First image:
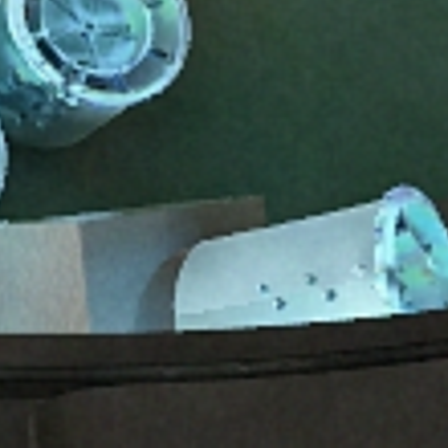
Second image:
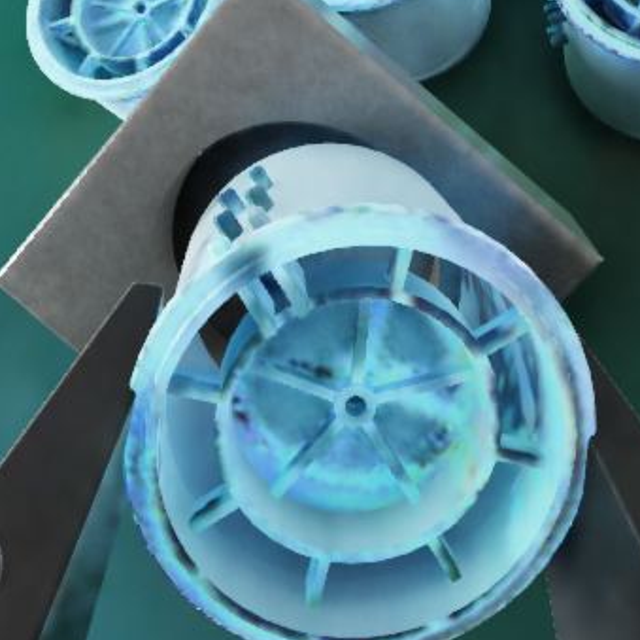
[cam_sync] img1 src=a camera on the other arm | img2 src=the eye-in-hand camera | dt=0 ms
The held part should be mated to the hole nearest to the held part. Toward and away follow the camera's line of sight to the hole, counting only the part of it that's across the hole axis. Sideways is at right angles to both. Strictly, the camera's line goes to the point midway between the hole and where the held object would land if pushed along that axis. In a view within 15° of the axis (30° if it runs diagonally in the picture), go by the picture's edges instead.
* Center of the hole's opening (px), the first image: (196, 348)
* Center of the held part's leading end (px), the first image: (225, 332)
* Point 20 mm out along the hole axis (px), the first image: (267, 346)
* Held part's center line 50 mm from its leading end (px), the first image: (414, 294)
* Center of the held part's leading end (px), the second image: (327, 284)
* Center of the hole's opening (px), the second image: (292, 265)
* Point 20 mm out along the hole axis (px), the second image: (277, 306)
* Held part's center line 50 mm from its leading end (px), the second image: (360, 425)
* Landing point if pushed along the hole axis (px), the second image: (329, 275)
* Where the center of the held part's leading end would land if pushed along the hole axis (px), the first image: (209, 333)
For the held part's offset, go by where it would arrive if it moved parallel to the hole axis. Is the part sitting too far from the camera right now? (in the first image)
Yes
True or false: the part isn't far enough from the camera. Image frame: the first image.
False
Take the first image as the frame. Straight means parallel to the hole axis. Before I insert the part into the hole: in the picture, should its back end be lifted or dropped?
Dropped
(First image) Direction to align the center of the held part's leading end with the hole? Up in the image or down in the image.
Down
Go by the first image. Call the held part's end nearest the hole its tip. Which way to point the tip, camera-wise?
Away from the camera.
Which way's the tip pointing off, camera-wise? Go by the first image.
Toward the camera.
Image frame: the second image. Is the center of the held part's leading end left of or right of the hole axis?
Right
